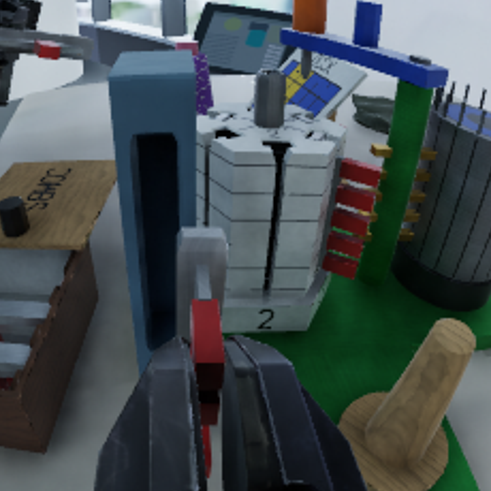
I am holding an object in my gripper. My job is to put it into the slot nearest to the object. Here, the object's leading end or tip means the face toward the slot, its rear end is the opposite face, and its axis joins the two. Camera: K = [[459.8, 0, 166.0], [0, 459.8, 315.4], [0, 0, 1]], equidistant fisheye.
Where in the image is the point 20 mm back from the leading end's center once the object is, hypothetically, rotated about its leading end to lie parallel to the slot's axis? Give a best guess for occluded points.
(198, 394)
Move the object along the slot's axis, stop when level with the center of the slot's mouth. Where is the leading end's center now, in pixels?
(194, 300)
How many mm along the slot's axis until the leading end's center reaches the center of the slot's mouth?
18.4 mm
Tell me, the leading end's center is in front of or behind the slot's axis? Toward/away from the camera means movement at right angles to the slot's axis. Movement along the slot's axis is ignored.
behind
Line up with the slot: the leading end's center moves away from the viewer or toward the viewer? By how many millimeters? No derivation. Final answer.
toward, 16.3 mm
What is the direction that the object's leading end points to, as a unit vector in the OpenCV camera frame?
[0.00, -0.69, 0.72]
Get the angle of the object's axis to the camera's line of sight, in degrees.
47°
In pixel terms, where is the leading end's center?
(196, 340)
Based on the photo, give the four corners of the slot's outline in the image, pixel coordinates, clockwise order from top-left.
(128, 134), (177, 132), (181, 351), (147, 351)
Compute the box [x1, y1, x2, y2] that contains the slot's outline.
[128, 132, 181, 351]
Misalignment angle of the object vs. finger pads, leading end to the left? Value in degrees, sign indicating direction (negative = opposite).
0
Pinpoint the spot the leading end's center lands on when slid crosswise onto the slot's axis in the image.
(157, 300)
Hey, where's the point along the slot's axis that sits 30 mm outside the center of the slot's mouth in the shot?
(156, 330)
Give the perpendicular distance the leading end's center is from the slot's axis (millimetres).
19.7 mm
